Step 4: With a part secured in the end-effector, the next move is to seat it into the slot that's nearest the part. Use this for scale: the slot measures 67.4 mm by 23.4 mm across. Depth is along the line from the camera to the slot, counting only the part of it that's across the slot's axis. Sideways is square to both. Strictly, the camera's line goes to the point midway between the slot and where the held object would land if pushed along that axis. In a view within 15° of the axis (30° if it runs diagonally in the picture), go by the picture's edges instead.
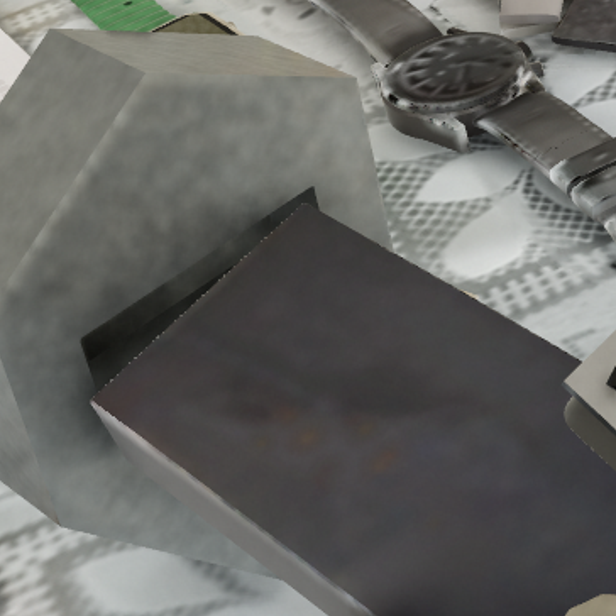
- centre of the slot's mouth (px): [211, 301]
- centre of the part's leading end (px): [213, 329]
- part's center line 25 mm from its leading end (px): [287, 380]
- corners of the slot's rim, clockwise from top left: [79, 339], [313, 185], [332, 267], [106, 421]
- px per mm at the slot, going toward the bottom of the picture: 4.5
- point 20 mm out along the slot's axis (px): [267, 334]
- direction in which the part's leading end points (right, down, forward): [-0.61, -0.43, 0.67]
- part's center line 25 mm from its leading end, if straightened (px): [286, 371]
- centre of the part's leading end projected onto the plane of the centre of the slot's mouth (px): [197, 319]

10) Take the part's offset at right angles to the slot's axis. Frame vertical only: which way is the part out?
Toward the bottom

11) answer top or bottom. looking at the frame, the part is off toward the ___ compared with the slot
bottom

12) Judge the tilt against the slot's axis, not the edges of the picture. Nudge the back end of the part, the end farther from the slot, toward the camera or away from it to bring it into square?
Toward the camera

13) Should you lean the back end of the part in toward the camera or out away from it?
toward

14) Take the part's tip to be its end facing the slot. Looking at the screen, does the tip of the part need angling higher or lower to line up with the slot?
Lower

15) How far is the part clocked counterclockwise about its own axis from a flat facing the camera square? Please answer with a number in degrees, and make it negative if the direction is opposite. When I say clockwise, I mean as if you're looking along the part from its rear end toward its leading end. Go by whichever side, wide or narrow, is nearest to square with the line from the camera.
-18

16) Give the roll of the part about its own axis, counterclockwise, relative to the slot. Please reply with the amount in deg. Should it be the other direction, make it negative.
+13

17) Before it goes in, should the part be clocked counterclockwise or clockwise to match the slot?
clockwise
